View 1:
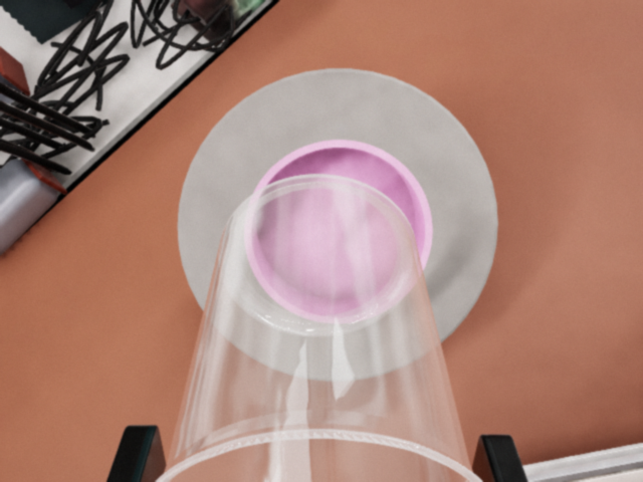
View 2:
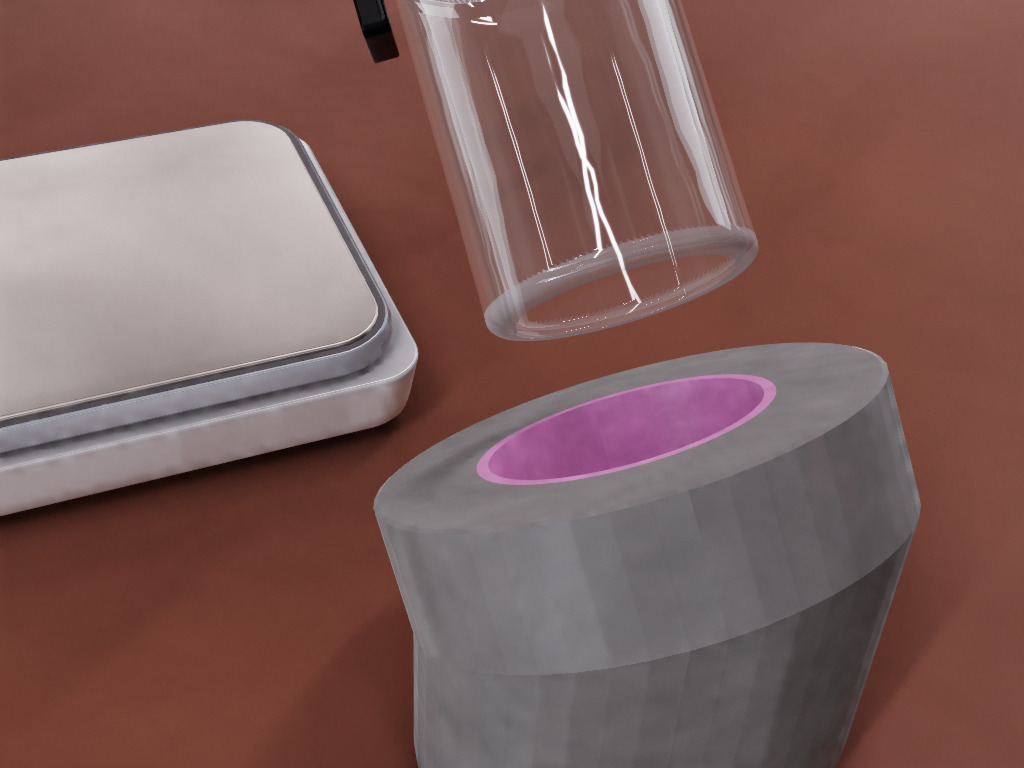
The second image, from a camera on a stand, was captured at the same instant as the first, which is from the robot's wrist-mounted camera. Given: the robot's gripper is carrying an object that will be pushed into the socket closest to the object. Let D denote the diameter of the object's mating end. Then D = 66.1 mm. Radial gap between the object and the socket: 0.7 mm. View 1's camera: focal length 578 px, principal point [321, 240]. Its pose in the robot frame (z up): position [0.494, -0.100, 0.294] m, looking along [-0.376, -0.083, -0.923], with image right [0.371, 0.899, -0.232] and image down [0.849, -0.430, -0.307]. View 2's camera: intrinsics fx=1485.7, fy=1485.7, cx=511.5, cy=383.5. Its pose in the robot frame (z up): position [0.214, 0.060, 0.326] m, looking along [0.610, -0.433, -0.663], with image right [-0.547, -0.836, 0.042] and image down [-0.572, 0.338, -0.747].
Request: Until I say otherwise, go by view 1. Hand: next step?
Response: Swing the object's rear end 21.4 degrees up in the image, pivoting on its leading end. Shift the object 8.4 mm right and 0.6 mm up in the image. Then slide it straight in.
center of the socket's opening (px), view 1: [338, 235]
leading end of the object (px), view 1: [318, 256]
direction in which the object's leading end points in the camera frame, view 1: [0.00, -0.57, 0.82]
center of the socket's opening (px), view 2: [624, 426]
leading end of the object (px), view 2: [625, 297]
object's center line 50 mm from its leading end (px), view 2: [567, 102]
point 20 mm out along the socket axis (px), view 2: [601, 346]
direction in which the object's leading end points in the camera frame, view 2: [0.27, 0.95, -0.18]
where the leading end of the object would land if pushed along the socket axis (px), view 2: [657, 415]
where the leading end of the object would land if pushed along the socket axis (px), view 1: [317, 237]
